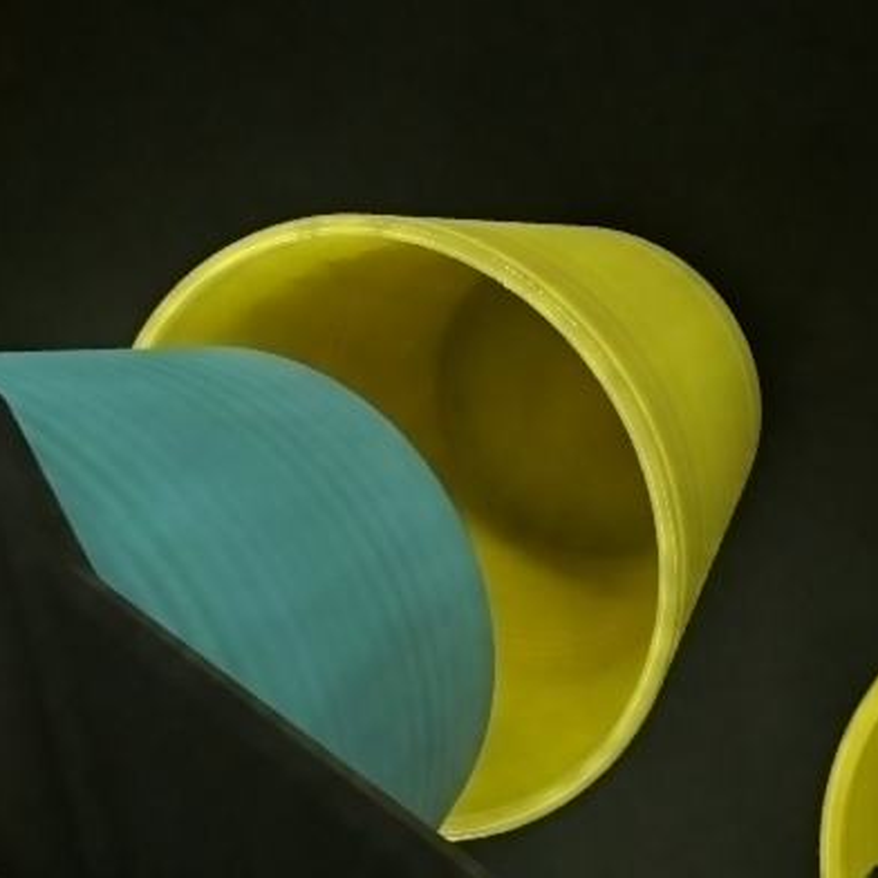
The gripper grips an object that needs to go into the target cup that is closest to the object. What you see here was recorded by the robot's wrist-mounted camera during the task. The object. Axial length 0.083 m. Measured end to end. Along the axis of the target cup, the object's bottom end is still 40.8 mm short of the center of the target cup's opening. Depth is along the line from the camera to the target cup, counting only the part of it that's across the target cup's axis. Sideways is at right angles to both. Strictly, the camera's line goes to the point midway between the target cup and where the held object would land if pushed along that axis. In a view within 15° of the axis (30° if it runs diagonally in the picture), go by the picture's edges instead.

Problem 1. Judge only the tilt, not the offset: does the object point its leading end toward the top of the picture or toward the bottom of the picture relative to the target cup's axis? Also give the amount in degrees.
Down, 1 degree

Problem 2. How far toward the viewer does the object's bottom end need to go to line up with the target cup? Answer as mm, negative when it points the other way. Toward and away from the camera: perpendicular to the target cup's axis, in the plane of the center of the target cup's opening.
-8

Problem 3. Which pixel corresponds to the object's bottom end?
(247, 613)

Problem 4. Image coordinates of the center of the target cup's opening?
(364, 532)

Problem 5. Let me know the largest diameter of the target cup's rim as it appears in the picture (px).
613 px

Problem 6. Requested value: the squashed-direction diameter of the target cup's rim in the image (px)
510 px

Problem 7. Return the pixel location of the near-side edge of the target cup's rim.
(604, 385)

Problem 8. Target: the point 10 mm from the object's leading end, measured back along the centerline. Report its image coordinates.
(196, 642)

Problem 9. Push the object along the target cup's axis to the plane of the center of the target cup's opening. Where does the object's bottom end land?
(414, 509)

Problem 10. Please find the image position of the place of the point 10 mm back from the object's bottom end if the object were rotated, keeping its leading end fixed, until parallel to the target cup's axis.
(196, 644)
